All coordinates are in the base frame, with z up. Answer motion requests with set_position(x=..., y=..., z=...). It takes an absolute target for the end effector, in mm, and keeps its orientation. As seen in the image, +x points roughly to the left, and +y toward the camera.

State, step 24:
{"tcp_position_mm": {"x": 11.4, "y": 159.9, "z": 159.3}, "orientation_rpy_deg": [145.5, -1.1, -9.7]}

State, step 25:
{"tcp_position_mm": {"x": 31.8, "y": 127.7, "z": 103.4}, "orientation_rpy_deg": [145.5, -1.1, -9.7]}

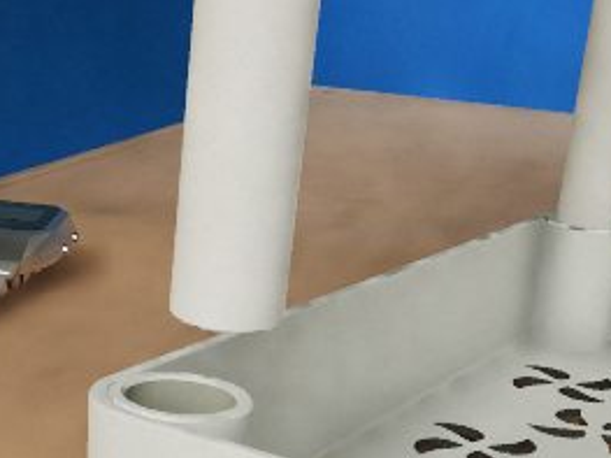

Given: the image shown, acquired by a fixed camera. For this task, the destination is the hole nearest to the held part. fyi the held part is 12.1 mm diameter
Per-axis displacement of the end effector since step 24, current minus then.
{"x": 20.4, "y": -32.2, "z": -55.9}
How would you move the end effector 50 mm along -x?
set_position(x=-18.2, y=127.7, z=103.4)
